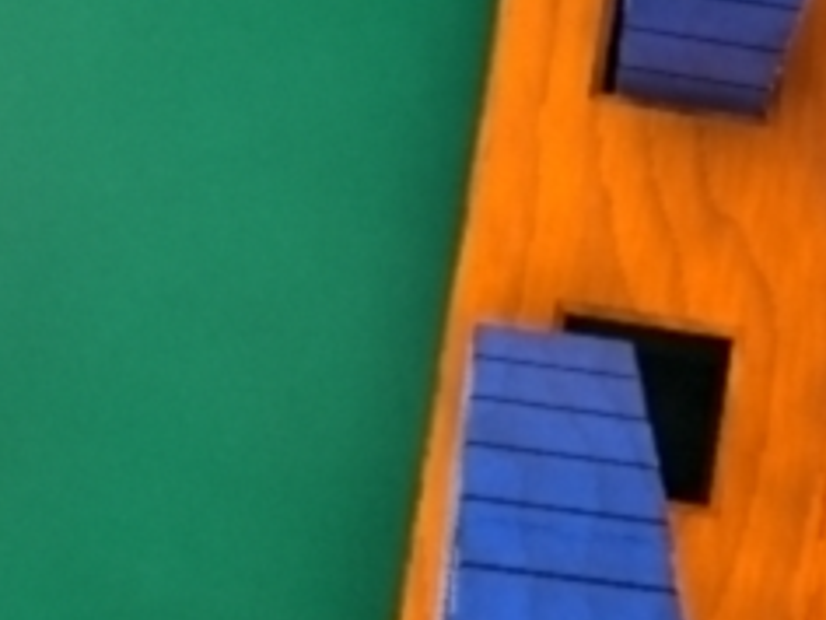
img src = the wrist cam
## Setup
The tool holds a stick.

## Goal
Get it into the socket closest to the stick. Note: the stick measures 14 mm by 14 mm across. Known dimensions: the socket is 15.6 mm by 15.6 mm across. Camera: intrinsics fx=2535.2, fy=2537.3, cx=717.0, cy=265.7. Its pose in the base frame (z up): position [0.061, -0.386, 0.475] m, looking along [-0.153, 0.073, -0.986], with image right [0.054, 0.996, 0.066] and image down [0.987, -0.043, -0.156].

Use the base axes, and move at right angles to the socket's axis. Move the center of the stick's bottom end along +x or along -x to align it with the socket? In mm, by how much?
-x, 0.1 mm
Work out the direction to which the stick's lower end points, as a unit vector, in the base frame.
[-0.34, 0.00, -0.94]
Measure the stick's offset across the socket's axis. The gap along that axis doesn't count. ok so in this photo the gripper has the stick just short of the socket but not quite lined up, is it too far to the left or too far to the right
too far to the left
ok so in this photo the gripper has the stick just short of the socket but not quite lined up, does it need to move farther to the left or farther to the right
farther to the right
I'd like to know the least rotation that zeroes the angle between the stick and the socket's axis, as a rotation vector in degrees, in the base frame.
[0, -20, 0]
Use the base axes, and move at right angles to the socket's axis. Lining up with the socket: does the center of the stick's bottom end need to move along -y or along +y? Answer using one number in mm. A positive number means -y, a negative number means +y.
-8.5
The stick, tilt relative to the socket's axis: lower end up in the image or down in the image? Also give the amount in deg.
up, 20 degrees
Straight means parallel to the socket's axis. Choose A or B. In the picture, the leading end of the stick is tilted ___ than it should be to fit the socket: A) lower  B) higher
B
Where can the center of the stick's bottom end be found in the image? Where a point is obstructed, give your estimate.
(542, 408)
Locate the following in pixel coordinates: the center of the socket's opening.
(637, 408)
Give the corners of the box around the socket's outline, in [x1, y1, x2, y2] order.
[533, 304, 740, 512]
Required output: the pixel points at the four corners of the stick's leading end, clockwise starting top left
(474, 320), (633, 342), (609, 495), (452, 474)
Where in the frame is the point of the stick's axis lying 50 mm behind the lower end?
(549, 583)
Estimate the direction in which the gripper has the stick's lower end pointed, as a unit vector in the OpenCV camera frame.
[-0.08, -0.18, 0.98]
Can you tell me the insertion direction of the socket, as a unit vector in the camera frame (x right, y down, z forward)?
[-0.07, 0.16, 0.99]
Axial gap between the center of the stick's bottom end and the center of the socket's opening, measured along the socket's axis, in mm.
Can't tell exactly when looking along the axis: about 0 to 9 mm. A look from the side would settle it.
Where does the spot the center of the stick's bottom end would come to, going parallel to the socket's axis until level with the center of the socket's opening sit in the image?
(542, 413)
